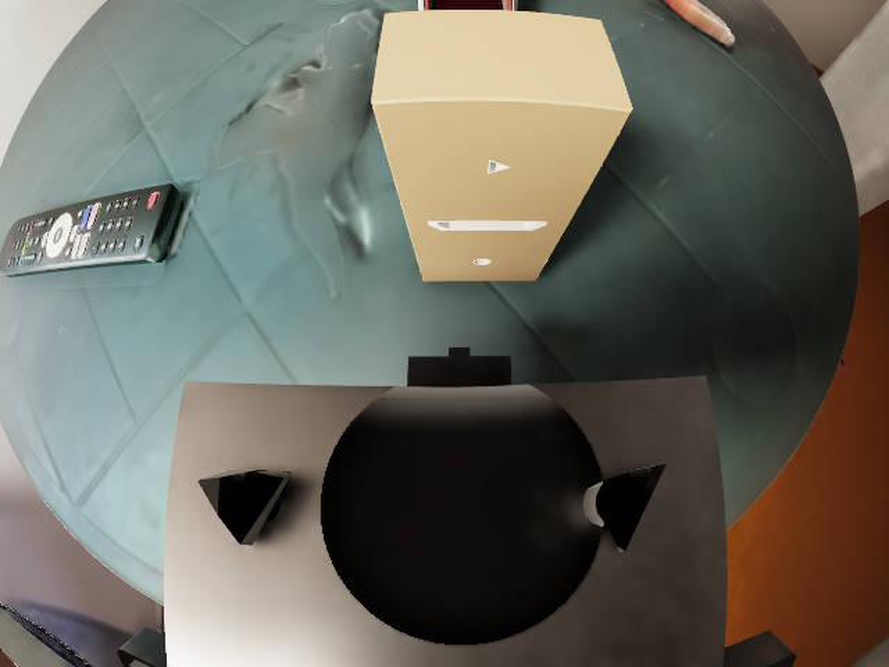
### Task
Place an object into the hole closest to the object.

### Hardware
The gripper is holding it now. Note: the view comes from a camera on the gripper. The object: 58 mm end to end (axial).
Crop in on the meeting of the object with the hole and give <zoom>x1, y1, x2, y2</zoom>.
<zoom>370, 180, 620, 430</zoom>
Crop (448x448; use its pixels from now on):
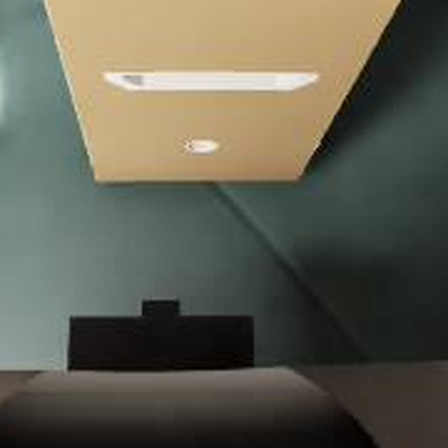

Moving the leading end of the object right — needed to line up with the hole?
yes

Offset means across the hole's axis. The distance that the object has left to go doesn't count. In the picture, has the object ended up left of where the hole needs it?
Yes

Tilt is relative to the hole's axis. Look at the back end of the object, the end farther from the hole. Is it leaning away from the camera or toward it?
Toward it

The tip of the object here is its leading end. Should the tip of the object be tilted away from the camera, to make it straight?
No

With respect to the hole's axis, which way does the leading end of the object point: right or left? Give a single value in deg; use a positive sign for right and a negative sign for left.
0

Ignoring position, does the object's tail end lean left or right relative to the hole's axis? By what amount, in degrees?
0°

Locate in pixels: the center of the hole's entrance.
[211, 81]

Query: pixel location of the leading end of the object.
[161, 302]

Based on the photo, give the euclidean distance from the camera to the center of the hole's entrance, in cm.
12.6 cm

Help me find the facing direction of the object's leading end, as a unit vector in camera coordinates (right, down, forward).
[0.01, -0.94, 0.34]

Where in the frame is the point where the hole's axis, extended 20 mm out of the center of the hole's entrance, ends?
[215, 191]

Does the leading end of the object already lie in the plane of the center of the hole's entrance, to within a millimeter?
no

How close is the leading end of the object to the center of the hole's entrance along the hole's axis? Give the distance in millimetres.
38.3 mm

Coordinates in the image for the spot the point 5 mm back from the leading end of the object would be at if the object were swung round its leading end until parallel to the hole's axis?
[161, 333]

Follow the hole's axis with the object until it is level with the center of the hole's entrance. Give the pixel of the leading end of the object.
[159, 80]
